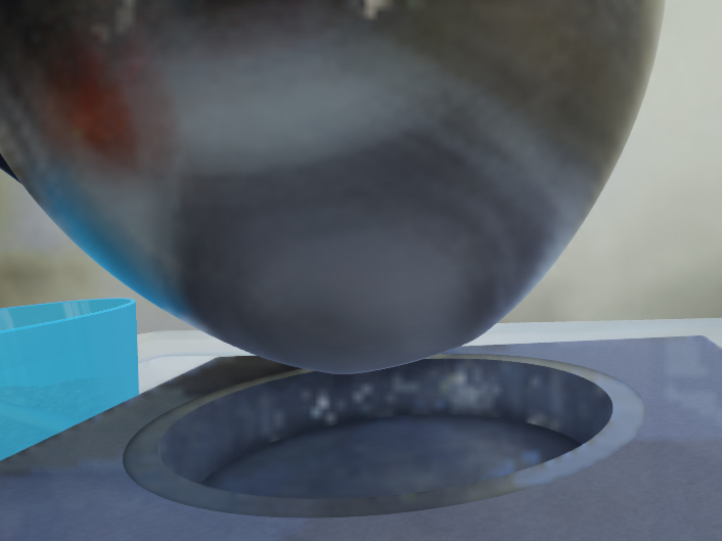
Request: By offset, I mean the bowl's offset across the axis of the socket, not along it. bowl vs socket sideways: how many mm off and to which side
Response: 4.4 mm, right
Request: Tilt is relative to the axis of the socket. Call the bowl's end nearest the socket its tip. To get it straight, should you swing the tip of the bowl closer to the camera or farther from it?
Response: farther
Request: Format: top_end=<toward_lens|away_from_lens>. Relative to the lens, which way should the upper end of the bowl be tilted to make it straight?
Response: top_end=toward_lens
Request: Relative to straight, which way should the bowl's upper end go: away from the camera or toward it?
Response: Its upper end should go toward the camera.
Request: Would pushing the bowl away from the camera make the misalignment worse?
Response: Yes
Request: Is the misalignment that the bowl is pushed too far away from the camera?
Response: Yes
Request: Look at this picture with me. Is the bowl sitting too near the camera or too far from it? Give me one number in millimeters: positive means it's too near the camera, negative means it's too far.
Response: -26.9 mm
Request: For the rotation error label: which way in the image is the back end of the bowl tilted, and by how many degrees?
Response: Left, 9°
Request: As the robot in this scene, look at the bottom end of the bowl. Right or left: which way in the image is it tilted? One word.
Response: right
